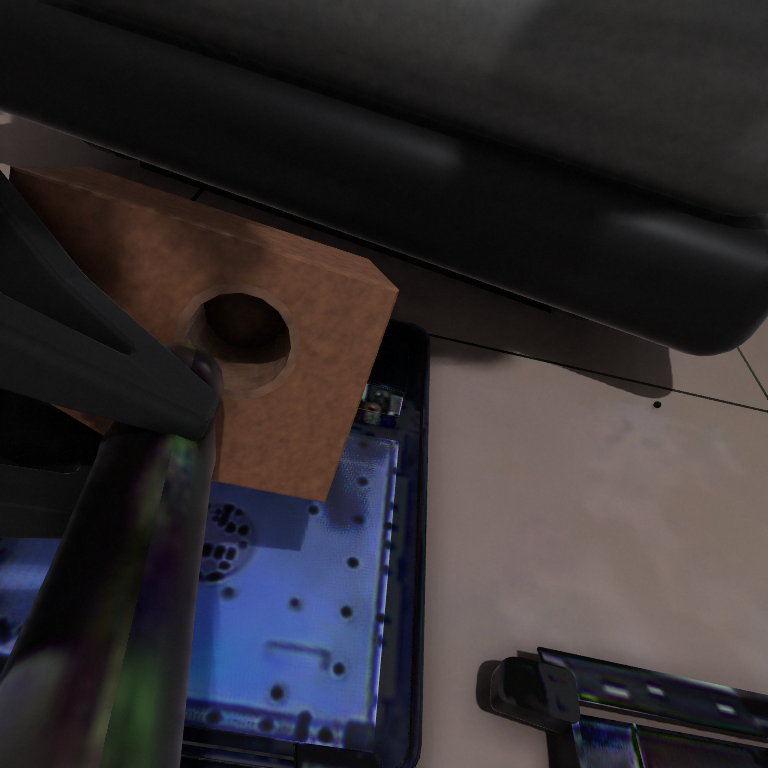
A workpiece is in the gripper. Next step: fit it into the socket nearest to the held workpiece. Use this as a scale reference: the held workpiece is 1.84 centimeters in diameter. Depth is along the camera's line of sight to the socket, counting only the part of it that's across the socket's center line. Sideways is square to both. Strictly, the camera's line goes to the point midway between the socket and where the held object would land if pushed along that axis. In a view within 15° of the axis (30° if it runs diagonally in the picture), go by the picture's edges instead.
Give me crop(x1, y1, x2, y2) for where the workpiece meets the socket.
crop(10, 210, 440, 640)
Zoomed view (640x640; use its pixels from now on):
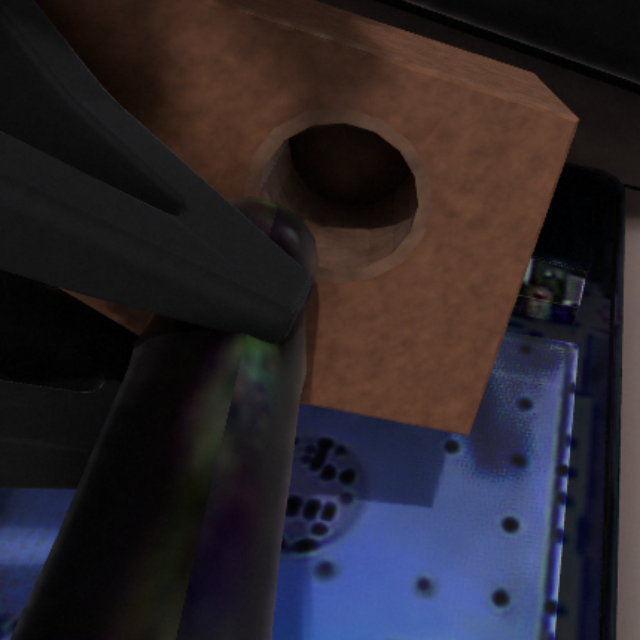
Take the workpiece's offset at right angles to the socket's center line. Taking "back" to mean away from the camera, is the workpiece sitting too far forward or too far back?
too far back
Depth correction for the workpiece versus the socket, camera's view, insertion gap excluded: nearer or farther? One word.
nearer
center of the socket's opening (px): (340, 199)
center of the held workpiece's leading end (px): (251, 256)
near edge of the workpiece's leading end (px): (272, 198)
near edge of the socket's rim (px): (367, 128)
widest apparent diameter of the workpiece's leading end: 136 px
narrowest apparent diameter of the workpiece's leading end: 117 px
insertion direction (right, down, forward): [-0.17, -0.36, 0.92]
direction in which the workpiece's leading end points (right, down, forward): [-0.24, -0.37, 0.90]
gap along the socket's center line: 8 mm
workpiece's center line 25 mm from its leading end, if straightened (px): (213, 333)
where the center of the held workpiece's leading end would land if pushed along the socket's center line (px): (260, 236)
